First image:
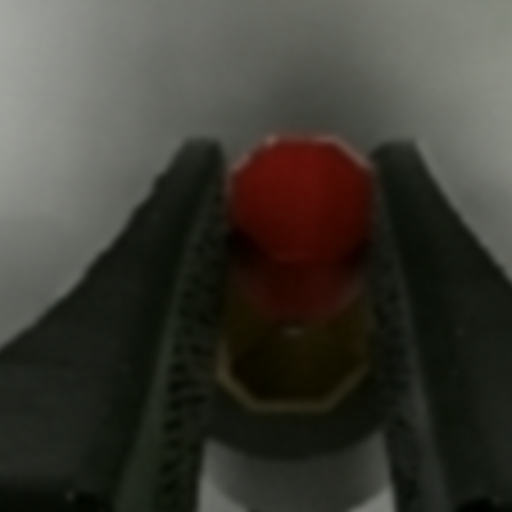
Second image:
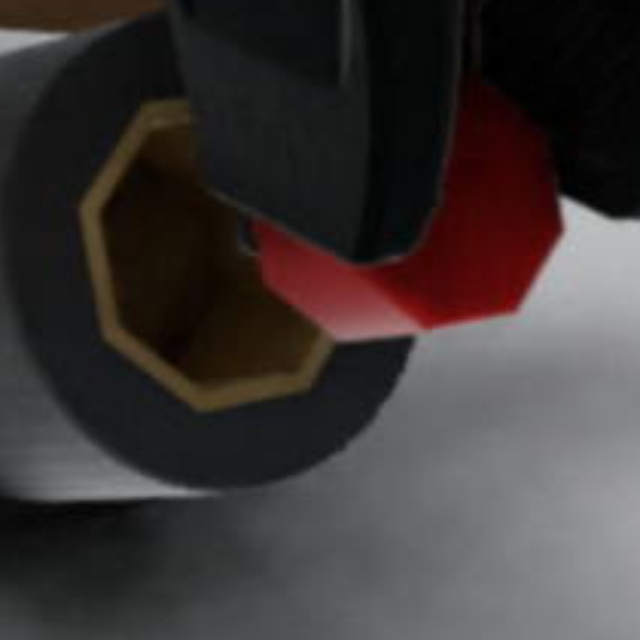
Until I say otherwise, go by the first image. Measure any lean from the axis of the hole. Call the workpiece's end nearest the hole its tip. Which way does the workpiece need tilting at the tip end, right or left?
Right
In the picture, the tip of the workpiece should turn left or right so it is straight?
right
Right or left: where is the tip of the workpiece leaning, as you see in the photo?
left
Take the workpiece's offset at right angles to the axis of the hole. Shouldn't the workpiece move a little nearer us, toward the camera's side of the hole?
No
